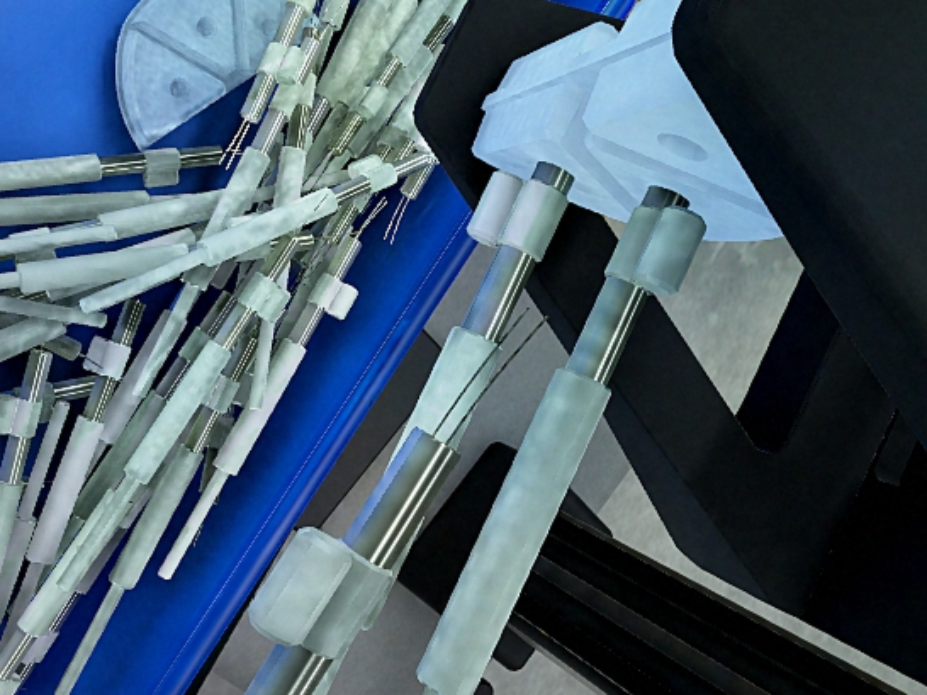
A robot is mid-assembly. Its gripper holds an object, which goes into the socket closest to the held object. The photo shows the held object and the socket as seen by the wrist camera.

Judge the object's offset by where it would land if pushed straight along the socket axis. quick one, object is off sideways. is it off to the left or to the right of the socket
to the left

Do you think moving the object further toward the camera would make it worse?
Yes

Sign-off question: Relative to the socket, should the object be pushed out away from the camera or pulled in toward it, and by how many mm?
Out away from the camera, 4.7 mm

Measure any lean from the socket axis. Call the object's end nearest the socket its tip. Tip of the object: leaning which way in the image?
Right
